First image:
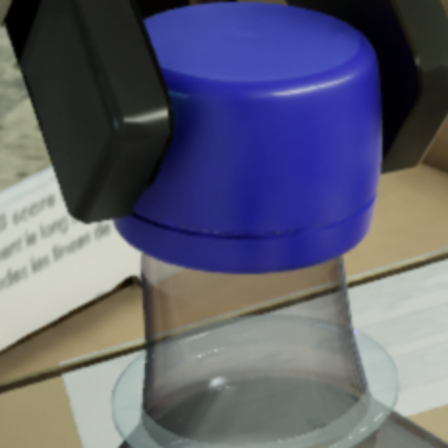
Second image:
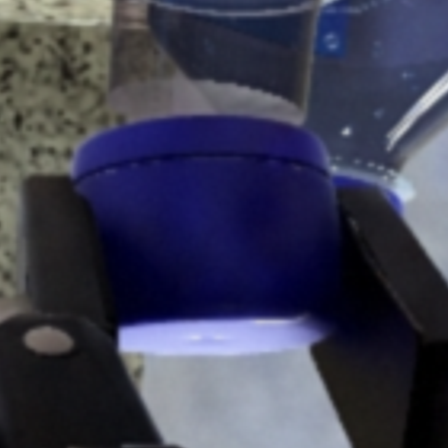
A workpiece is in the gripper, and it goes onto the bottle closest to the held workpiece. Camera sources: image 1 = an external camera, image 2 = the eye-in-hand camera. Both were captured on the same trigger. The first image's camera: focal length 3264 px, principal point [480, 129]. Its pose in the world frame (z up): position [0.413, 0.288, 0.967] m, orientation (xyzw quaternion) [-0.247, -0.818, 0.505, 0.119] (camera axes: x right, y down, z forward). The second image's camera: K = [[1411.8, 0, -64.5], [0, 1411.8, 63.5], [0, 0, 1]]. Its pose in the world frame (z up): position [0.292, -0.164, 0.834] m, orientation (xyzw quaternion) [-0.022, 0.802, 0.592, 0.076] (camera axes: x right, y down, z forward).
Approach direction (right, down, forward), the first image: [0.06, 0.89, 0.46]
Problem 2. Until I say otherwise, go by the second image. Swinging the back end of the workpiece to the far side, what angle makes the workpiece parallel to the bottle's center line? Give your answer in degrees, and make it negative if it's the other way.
1
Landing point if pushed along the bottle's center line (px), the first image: [246, 257]
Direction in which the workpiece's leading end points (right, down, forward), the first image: [-0.04, 0.93, 0.37]
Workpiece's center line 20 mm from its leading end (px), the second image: [205, 322]
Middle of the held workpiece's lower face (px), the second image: [197, 150]
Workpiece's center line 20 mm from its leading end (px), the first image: [245, 55]
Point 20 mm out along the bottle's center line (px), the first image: [224, 93]
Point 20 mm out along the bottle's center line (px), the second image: [187, 280]
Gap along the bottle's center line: 4.4 mm
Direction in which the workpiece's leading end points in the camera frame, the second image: [0.01, -0.94, 0.33]
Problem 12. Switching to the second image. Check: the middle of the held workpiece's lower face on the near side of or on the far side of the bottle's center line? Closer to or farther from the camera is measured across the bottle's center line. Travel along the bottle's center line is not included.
Far side
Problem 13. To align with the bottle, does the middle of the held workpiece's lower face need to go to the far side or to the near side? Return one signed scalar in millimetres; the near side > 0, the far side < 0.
1.6
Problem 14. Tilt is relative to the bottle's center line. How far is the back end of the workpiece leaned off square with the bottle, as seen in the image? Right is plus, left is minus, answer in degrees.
8°
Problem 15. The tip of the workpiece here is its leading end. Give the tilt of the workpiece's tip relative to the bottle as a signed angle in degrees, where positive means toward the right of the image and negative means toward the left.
-8°
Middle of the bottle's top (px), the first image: [240, 251]
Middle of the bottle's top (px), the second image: [204, 110]
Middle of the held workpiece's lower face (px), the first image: [242, 223]
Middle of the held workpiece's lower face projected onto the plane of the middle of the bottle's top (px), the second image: [200, 114]
